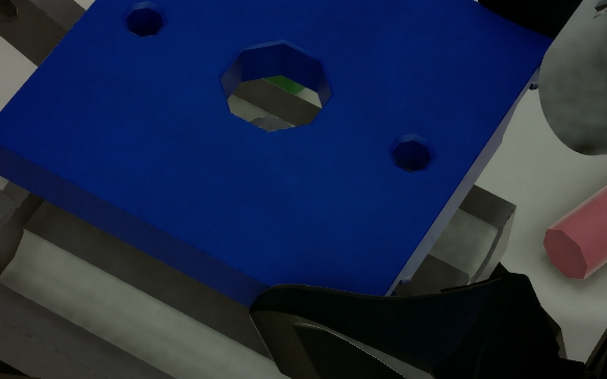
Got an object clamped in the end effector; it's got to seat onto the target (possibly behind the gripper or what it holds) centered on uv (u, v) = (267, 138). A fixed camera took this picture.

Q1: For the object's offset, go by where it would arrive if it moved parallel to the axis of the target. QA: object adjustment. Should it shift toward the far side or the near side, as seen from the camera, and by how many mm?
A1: Near side, 4 mm
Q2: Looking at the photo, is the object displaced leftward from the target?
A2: No
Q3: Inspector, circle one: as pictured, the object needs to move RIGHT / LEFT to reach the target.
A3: Left
